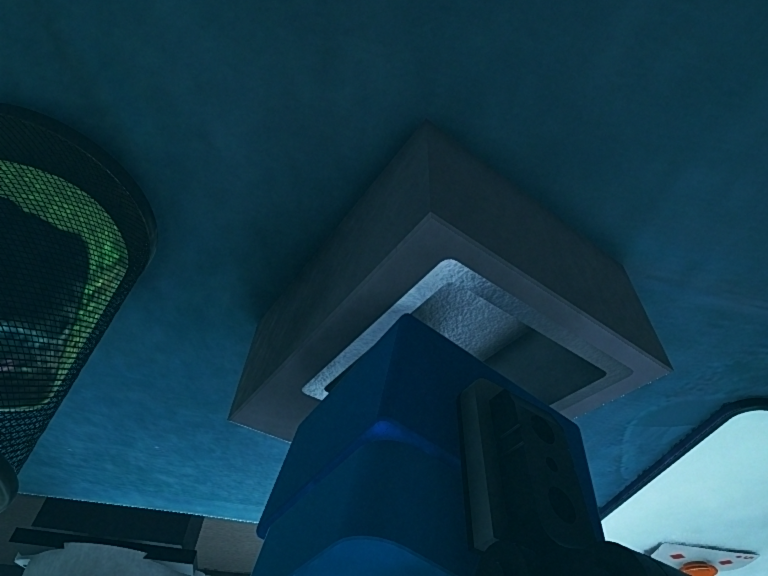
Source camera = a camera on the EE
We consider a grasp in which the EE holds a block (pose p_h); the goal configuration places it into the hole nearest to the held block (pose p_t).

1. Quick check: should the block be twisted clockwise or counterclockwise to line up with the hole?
clockwise
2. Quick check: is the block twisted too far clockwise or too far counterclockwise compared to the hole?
counterclockwise
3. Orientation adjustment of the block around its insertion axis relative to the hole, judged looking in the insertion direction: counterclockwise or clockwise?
clockwise
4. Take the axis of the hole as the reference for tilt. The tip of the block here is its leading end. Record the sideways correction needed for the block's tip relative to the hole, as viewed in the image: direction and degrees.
Left, 6°
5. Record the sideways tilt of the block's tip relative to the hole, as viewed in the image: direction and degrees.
Right, 6°
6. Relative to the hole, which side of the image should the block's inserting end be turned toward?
Left
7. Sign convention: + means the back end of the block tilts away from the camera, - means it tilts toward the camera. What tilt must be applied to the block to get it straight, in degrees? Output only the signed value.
+12
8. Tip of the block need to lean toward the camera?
Yes
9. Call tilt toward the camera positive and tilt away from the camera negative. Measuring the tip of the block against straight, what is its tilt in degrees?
-12°
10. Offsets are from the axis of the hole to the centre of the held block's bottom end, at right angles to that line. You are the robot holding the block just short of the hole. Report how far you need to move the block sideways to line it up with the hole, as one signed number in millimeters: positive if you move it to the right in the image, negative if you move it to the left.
+10.3 mm
